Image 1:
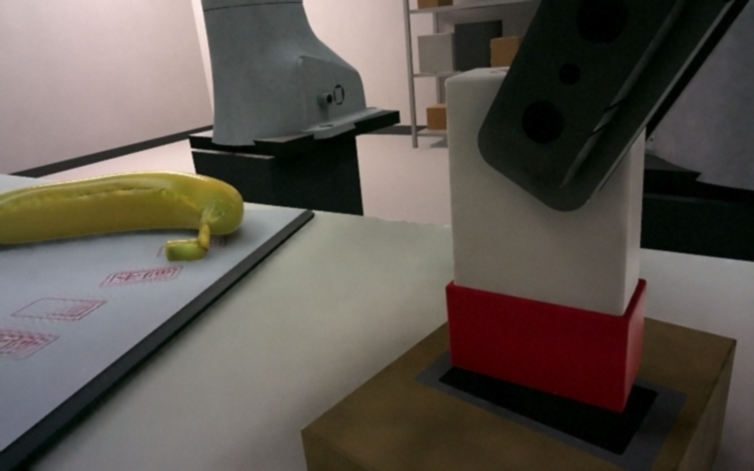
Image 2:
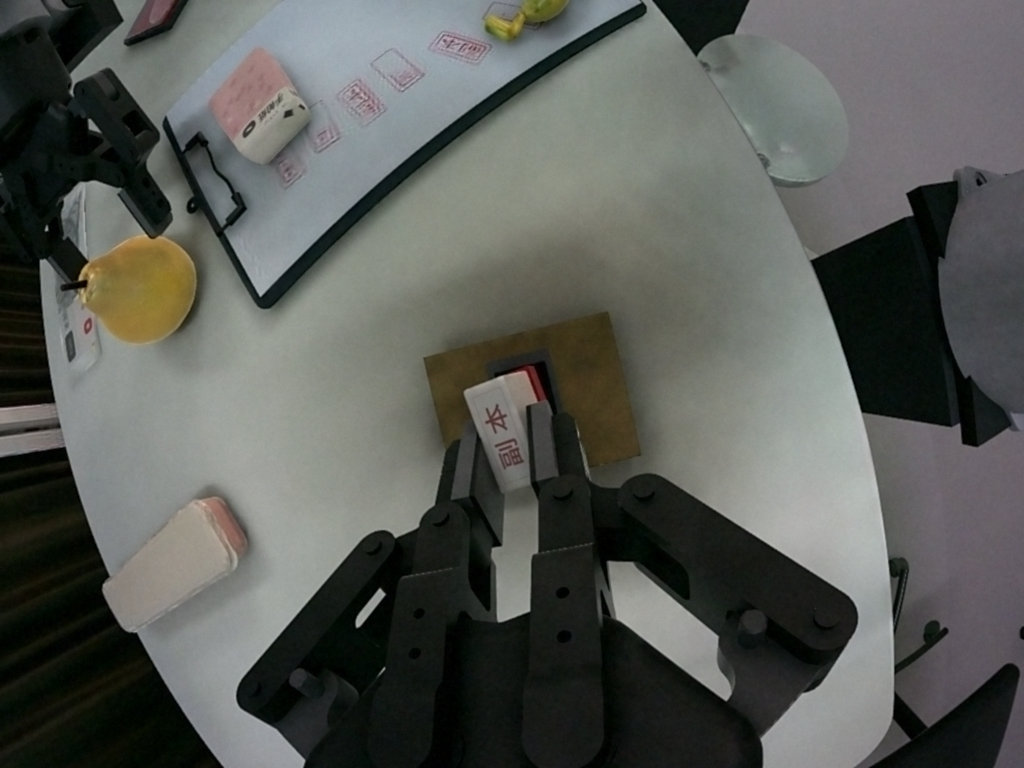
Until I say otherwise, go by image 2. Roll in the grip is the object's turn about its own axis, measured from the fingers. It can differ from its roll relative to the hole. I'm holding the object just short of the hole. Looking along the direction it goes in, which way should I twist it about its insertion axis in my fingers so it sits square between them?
Clockwise
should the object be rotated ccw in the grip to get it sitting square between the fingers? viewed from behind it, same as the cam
no
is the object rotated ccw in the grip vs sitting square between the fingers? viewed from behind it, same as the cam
yes
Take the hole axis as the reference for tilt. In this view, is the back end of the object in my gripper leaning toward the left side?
Yes
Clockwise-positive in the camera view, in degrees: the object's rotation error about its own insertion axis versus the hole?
-7.1°
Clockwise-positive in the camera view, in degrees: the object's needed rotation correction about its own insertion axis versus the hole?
7.1°
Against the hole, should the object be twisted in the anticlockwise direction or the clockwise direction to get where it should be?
clockwise
